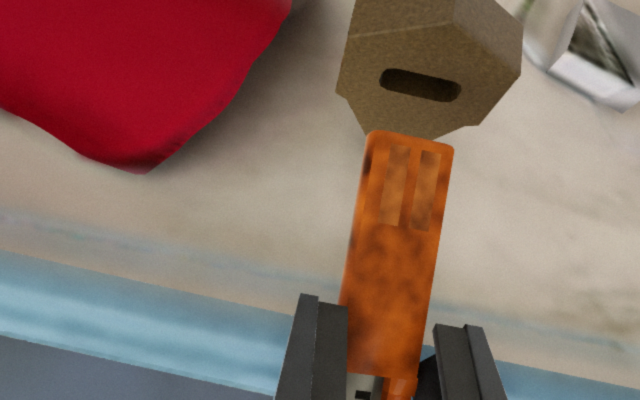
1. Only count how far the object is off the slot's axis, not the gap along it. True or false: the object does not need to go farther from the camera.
False
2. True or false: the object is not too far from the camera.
True
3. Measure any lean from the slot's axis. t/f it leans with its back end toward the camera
false
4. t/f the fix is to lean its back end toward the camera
true
